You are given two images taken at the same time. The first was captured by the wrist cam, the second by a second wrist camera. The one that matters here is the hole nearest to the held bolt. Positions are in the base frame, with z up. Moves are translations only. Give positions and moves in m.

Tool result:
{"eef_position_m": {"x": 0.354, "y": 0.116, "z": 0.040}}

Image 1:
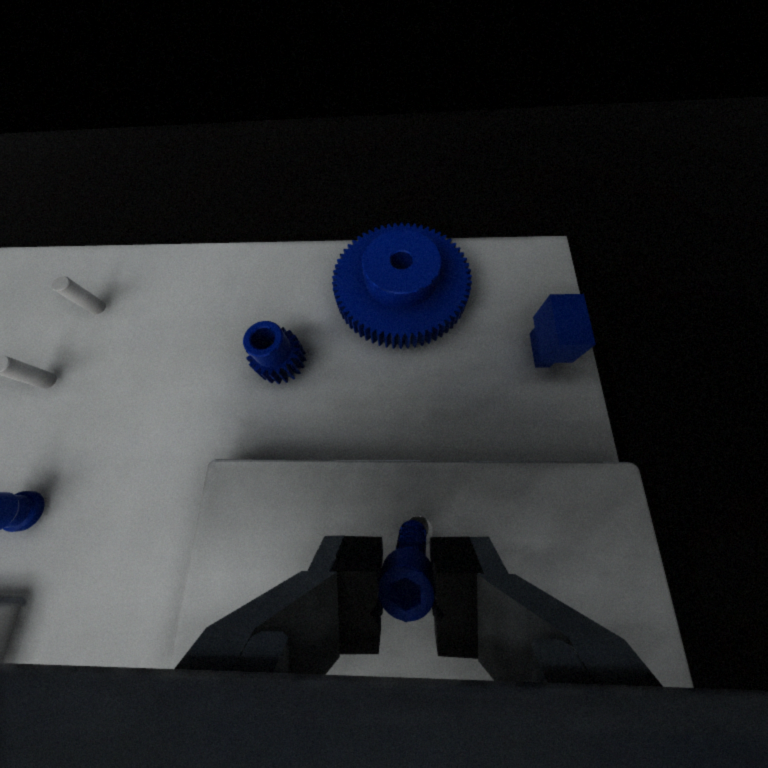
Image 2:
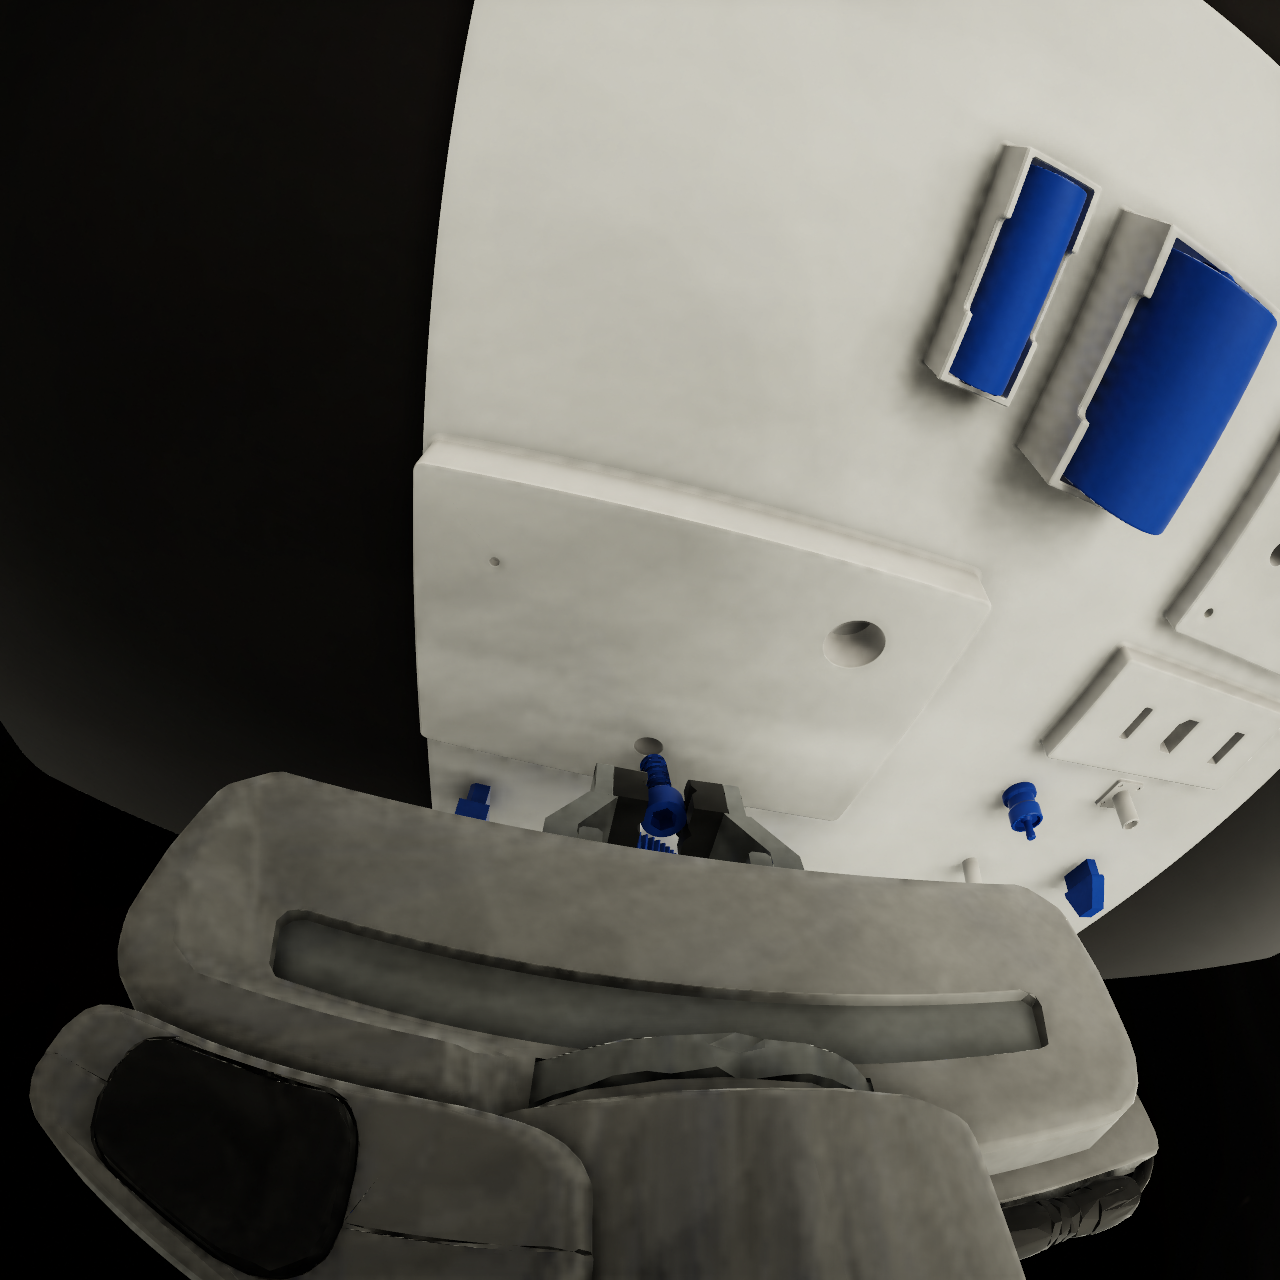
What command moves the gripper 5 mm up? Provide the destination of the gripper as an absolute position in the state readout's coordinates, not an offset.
{"x": 0.354, "y": 0.116, "z": 0.045}
